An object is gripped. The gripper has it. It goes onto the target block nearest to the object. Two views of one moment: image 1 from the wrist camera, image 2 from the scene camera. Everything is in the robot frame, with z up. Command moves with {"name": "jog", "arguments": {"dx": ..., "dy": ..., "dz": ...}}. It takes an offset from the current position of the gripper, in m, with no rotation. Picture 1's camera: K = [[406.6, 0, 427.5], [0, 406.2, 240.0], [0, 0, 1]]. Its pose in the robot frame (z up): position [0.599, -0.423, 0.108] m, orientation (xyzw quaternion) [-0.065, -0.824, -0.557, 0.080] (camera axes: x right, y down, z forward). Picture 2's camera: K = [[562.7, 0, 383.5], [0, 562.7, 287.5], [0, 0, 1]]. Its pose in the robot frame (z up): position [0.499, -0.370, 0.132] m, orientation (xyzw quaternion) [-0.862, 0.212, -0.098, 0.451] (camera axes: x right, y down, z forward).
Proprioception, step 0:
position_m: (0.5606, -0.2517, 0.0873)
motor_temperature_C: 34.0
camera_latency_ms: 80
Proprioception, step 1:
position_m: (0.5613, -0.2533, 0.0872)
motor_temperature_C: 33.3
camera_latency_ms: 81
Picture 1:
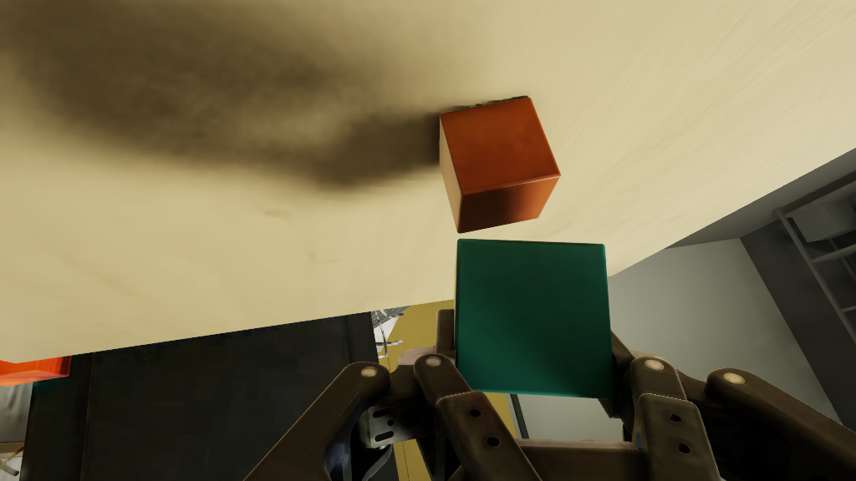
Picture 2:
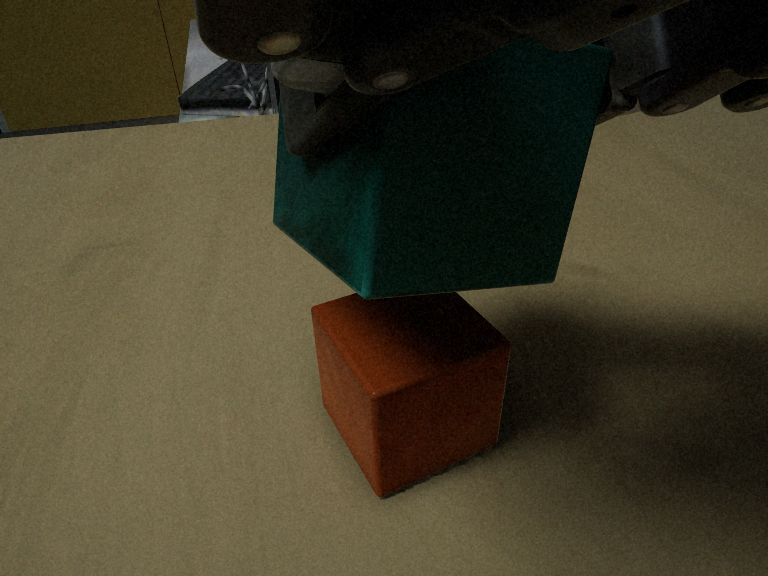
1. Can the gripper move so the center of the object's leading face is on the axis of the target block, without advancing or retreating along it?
{"name": "jog", "arguments": {"dx": -0.0001, "dy": -0.0001, "dz": 0.0000}}

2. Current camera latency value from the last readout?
81 ms

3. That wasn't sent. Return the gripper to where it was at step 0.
{"name": "jog", "arguments": {"dx": -0.0007, "dy": 0.0016, "dz": 0.0001}}
